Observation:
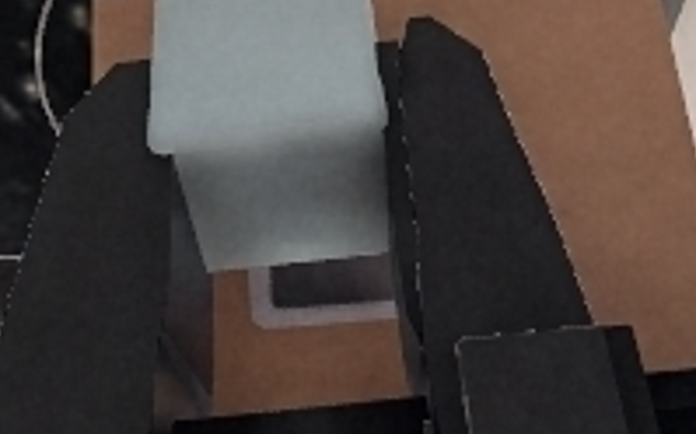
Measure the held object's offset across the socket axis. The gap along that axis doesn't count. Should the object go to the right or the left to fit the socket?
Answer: It should go to the right.

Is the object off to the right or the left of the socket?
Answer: It's off to the left.

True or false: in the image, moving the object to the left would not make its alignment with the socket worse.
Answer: False

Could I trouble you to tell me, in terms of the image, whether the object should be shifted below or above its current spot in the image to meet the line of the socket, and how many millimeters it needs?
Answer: Above, 4 mm

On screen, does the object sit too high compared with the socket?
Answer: No

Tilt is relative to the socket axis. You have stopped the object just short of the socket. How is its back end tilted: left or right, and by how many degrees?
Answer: Left, 5°

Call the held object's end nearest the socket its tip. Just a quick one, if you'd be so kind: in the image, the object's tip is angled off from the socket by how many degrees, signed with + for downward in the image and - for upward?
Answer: +21°
